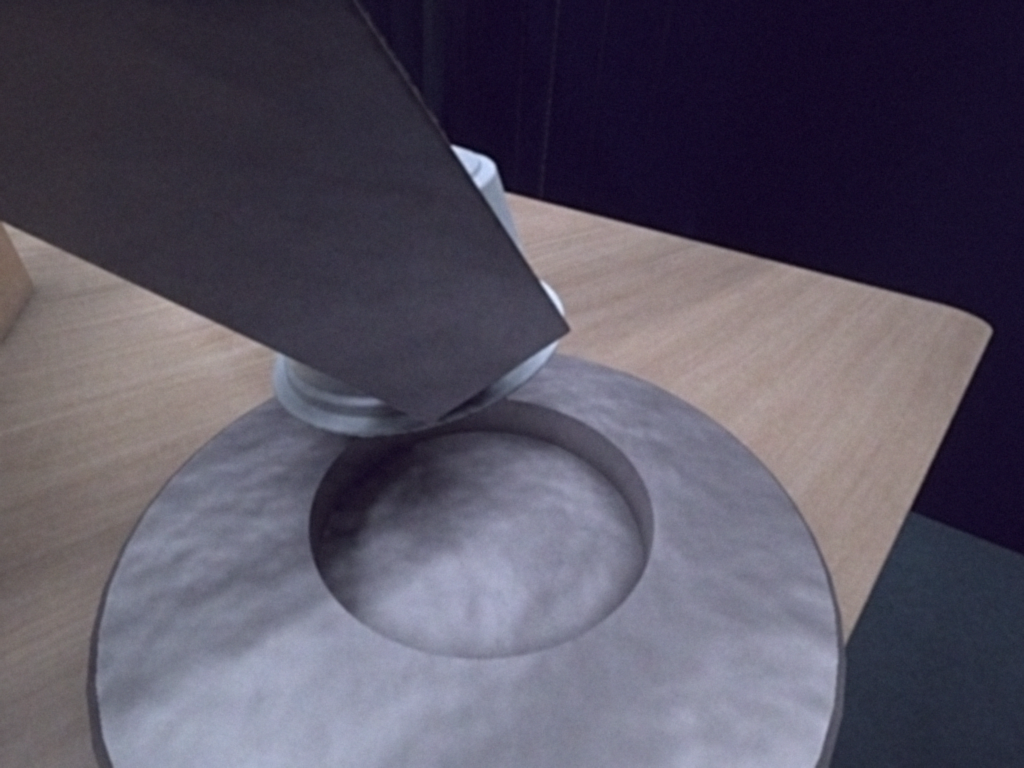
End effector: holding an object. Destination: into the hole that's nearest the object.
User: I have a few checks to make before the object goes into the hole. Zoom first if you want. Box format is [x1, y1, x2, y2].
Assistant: [170, 120, 800, 750]
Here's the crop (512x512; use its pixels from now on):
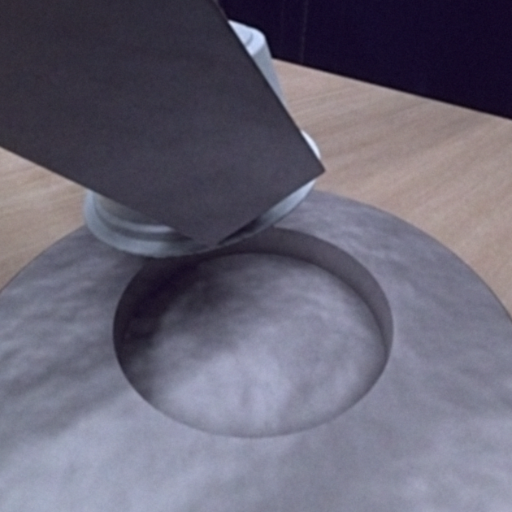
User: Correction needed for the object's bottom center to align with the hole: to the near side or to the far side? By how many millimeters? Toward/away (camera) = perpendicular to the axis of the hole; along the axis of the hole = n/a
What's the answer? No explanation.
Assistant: 20.5 mm to the near side
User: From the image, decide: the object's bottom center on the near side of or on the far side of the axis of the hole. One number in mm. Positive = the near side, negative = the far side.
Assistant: -20.5
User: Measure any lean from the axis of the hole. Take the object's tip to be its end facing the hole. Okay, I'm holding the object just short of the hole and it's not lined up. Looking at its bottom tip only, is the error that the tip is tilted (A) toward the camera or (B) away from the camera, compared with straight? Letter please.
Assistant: B
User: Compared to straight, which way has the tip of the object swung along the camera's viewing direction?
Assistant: Away from the camera
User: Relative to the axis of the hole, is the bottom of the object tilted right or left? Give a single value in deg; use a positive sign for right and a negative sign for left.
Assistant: 11.6
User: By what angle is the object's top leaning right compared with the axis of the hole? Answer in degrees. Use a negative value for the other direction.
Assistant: -11.6
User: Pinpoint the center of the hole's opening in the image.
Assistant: [256, 300]
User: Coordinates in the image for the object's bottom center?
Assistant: [204, 177]
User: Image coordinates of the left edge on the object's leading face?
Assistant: [90, 198]
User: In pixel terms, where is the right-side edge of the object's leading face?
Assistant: [318, 156]
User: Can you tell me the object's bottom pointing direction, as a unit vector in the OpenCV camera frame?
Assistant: [0.14, 0.77, 0.62]
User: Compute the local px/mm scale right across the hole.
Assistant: 4.5
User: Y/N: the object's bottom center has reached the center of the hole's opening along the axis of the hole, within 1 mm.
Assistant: no
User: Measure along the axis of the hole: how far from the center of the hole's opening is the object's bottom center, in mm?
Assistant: 20.4 mm
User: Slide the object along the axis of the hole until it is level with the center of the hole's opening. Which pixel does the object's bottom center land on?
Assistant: [209, 246]
